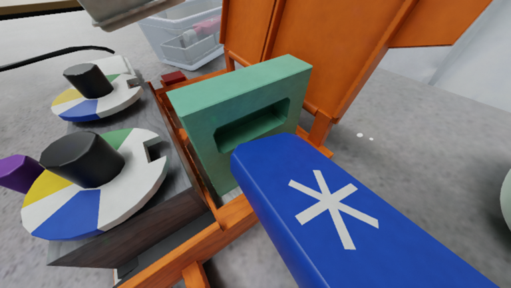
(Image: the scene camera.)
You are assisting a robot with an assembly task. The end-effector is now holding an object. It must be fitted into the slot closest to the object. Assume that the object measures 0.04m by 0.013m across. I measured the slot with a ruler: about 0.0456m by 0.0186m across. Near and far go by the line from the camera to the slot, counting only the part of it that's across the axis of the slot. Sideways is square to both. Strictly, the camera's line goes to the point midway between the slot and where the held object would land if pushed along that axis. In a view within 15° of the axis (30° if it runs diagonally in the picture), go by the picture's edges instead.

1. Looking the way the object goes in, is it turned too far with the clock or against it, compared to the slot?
With it

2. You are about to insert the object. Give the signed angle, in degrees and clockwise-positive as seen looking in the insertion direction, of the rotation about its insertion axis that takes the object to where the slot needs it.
-12°

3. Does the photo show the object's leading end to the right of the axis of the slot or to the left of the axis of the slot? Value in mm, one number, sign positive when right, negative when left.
-5.4

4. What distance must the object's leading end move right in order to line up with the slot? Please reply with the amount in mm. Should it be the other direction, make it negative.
+5.4

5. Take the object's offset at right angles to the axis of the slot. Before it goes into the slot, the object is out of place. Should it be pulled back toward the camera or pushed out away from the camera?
Pulled back

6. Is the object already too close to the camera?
No

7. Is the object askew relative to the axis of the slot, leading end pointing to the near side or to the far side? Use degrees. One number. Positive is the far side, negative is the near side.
+9

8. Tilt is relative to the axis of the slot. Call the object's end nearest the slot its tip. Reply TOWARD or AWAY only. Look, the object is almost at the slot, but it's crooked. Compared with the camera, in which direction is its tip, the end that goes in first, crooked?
AWAY
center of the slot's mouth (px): [255, 125]
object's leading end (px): [260, 145]
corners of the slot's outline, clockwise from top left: [211, 130], [291, 95], [286, 121], [219, 155]
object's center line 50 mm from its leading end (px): [342, 233]
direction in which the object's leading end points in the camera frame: [-0.50, -0.55, 0.67]
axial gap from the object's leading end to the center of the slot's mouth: 7.5 mm
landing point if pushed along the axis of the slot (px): [253, 137]
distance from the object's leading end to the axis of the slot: 8.1 mm
